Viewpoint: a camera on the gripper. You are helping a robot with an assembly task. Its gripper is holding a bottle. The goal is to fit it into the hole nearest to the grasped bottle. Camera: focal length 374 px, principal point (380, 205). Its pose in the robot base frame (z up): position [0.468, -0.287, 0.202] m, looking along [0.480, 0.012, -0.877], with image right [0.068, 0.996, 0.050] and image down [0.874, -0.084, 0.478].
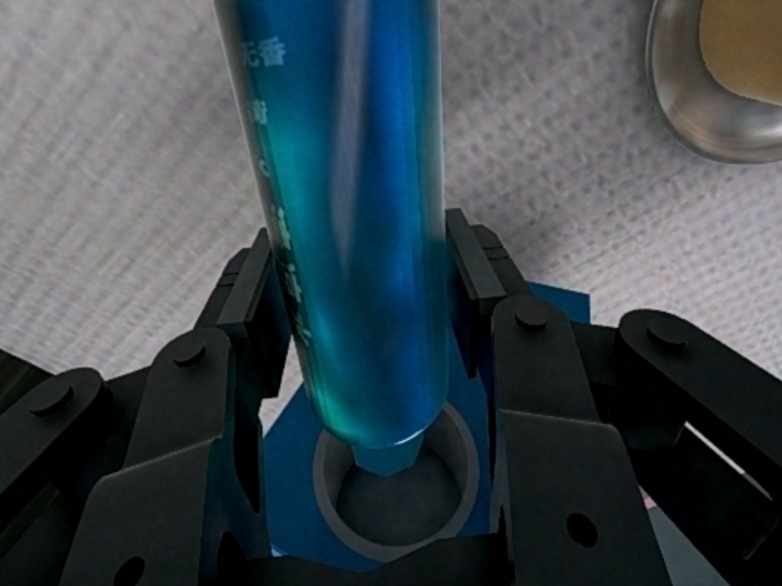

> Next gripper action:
Tilt the bottle's back end 5° toward the camera, pivoting on its leading end. Move the bottle 2 mm right and 4 mm toward the camera. Then push it straight in.
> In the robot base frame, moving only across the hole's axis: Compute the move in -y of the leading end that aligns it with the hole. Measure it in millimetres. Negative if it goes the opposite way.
-2
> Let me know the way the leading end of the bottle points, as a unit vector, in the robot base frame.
[1.00, 0.02, 0.09]
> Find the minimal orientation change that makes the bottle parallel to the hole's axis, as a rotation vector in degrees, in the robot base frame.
[0, 5, -1]
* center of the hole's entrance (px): (394, 455)
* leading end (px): (386, 437)
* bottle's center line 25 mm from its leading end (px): (378, 379)
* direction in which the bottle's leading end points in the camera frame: [0.09, 0.91, 0.40]
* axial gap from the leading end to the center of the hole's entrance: 2 mm
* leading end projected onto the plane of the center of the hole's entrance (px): (386, 441)
